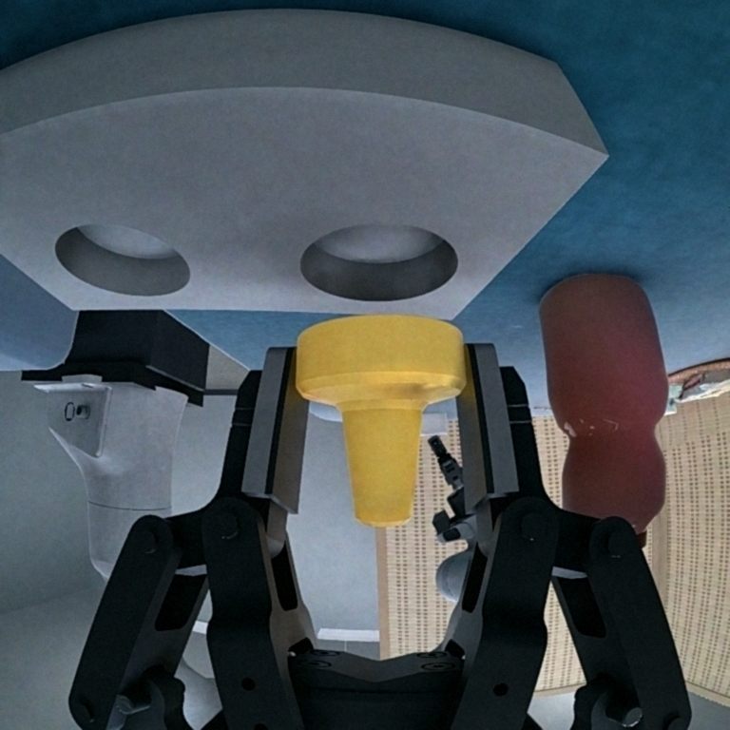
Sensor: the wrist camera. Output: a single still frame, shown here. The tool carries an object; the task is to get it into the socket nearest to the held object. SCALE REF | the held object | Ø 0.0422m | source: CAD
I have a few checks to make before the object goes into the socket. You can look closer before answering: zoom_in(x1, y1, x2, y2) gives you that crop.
zoom_in(210, 210, 640, 640)
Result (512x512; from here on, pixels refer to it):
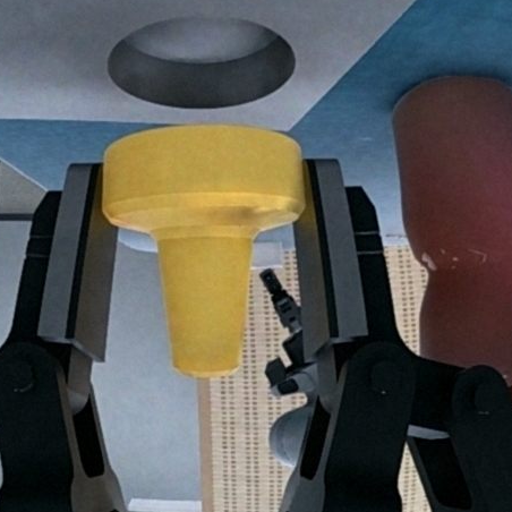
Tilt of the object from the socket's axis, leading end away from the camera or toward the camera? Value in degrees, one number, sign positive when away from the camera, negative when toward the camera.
-3.3
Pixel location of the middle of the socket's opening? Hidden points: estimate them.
[202, 70]
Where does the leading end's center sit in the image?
[203, 155]
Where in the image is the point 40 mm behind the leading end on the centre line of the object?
[205, 346]
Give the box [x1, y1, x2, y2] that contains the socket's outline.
[107, 15, 295, 109]
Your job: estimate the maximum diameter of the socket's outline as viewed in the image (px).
188 px
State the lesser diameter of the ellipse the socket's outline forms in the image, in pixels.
93 px
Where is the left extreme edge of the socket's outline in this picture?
[108, 74]
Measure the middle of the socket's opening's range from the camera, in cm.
10.3 cm
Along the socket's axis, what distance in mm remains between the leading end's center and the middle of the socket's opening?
20.3 mm
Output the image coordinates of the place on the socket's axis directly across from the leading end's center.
[203, 154]
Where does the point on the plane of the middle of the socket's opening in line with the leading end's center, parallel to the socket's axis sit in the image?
[201, 71]
